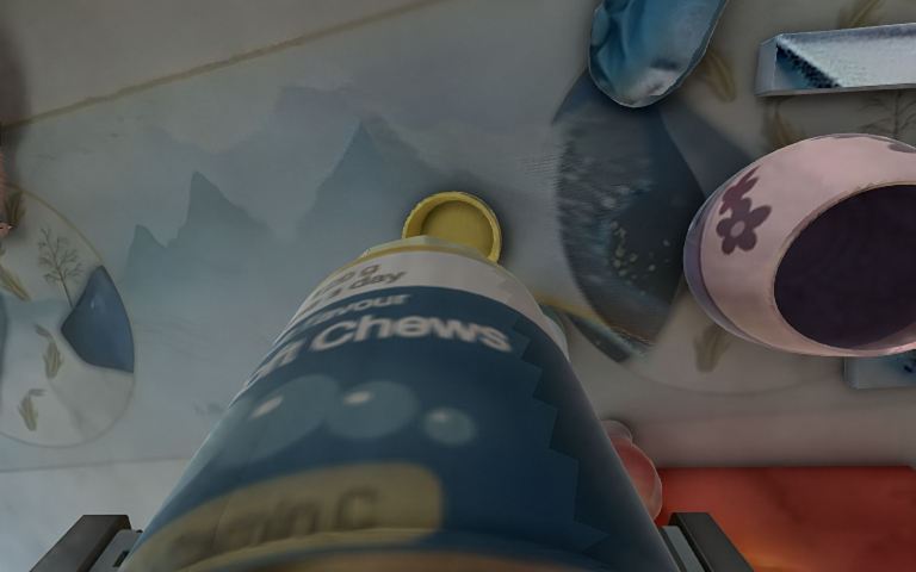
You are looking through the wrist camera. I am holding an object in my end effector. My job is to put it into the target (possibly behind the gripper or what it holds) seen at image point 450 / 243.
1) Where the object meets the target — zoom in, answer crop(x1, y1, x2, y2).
crop(130, 52, 650, 572)
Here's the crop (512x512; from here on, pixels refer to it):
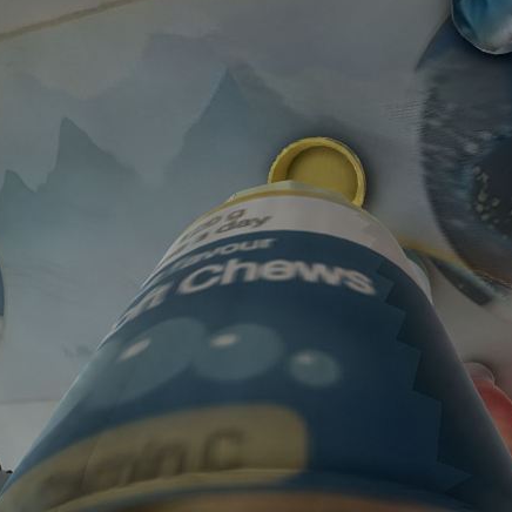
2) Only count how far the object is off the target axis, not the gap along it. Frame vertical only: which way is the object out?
Toward the top
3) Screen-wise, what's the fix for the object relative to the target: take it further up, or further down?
Take it further down on the screen.
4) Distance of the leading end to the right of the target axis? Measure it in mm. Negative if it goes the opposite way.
21.8
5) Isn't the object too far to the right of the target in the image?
Yes
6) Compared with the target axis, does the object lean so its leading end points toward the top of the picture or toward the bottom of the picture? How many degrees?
up, 6 degrees
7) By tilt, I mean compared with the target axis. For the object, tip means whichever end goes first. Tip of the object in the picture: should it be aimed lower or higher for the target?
lower
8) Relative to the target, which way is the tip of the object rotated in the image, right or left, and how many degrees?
Left, 13 degrees
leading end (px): (288, 272)
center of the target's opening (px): (315, 188)
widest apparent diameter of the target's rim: 92 px
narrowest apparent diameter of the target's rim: 87 px
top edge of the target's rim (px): (315, 141)
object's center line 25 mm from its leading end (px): (286, 322)
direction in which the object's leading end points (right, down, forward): [-0.06, -0.37, 0.93]
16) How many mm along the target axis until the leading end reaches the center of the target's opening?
Hard to tell from nearly end-on: about 136 to 165 mm. A look from the side would settle it.
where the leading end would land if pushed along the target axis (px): (350, 184)
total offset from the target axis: 22.0 mm
